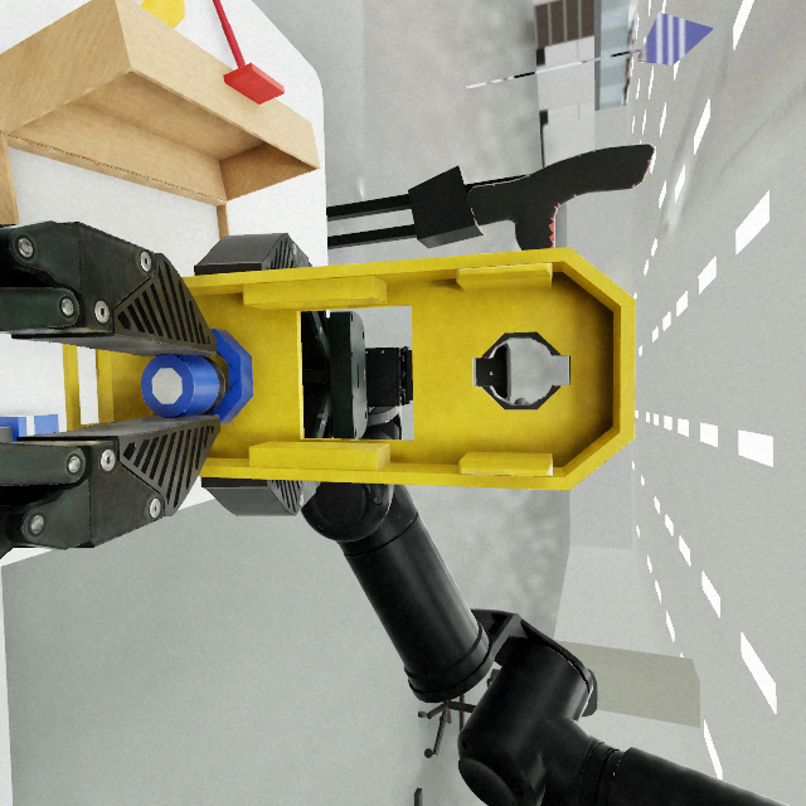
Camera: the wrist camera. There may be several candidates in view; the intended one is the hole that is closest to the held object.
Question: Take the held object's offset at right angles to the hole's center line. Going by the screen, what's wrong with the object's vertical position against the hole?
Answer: It's low
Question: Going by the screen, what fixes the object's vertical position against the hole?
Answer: Bring it higher
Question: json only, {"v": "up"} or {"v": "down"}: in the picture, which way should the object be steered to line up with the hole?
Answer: {"v": "up"}
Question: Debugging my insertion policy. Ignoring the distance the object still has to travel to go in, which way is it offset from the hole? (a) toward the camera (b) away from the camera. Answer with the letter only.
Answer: a
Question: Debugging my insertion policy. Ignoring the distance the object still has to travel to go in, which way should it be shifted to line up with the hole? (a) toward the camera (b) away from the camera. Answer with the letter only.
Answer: b
